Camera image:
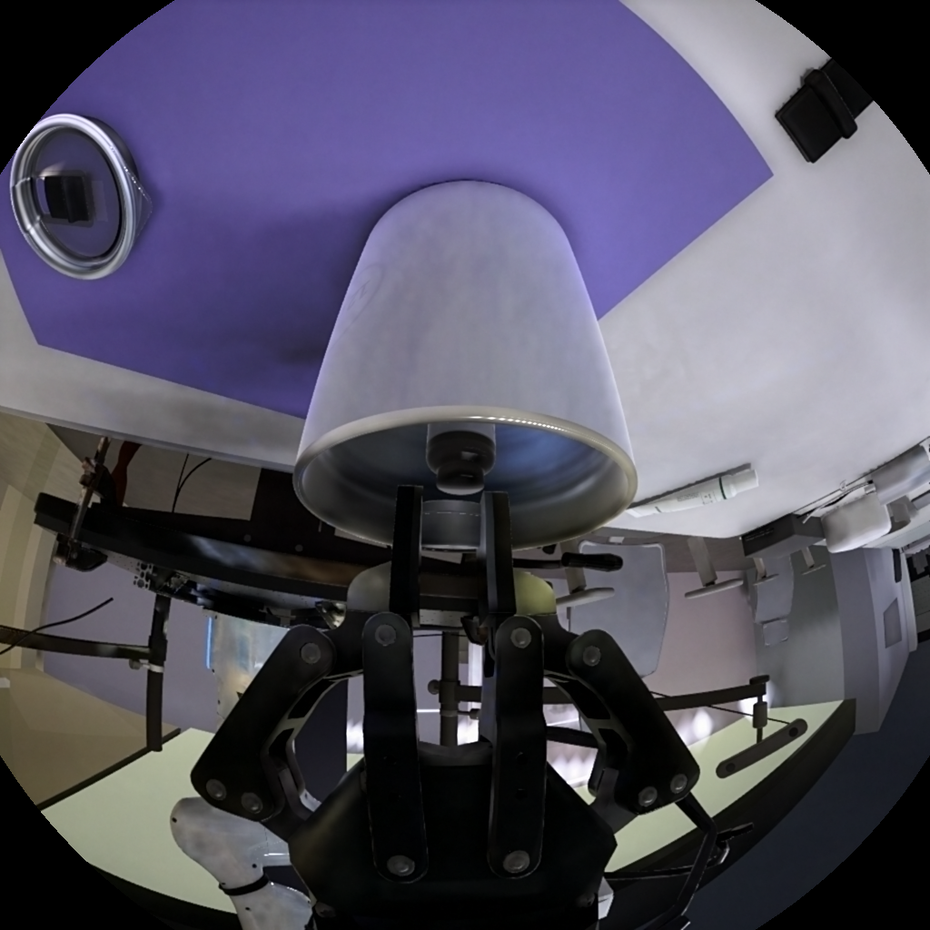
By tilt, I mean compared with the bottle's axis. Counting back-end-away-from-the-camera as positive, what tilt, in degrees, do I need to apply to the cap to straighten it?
-11 degrees

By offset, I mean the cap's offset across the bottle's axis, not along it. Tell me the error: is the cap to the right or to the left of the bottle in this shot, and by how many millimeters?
To the left, 2.7 millimeters

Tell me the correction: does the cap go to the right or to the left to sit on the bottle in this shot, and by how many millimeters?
To the right, 2.7 millimeters

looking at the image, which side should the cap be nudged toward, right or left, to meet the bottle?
right
